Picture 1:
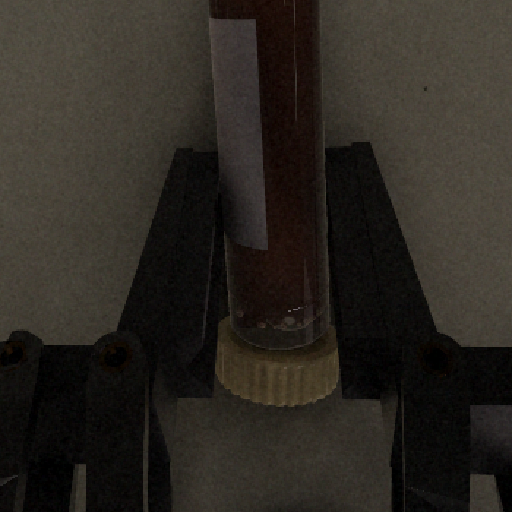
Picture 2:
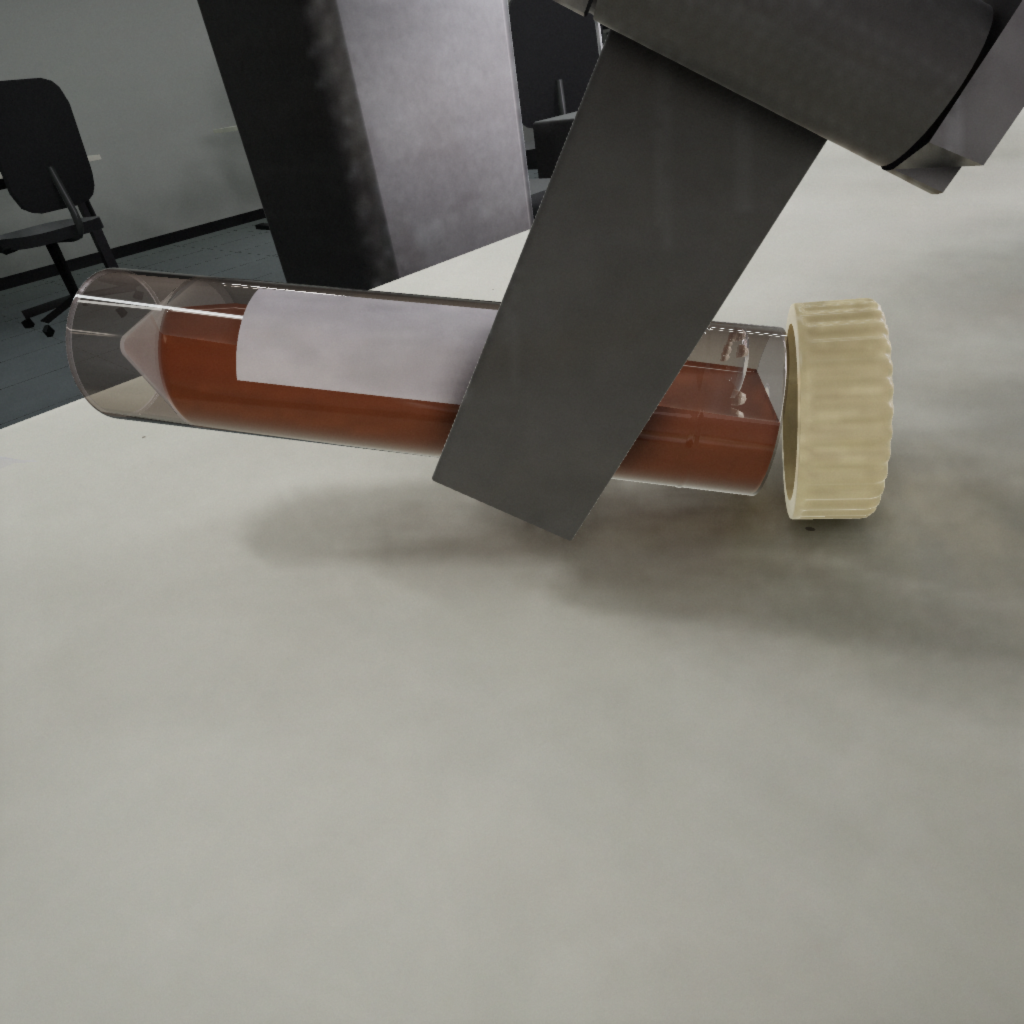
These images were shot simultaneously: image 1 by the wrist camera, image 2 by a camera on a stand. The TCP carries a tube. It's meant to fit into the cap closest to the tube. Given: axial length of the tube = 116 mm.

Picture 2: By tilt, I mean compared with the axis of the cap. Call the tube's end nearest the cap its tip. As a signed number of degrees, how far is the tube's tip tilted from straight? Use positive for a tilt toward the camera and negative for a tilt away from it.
-9°
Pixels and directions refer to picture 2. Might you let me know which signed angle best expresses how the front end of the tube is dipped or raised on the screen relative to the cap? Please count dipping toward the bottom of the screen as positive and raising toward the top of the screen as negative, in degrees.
+9°
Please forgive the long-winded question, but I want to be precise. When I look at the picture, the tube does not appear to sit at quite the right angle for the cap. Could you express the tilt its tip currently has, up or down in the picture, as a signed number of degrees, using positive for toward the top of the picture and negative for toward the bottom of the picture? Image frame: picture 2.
-9°
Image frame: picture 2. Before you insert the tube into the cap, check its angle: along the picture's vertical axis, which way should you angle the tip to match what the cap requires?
Up
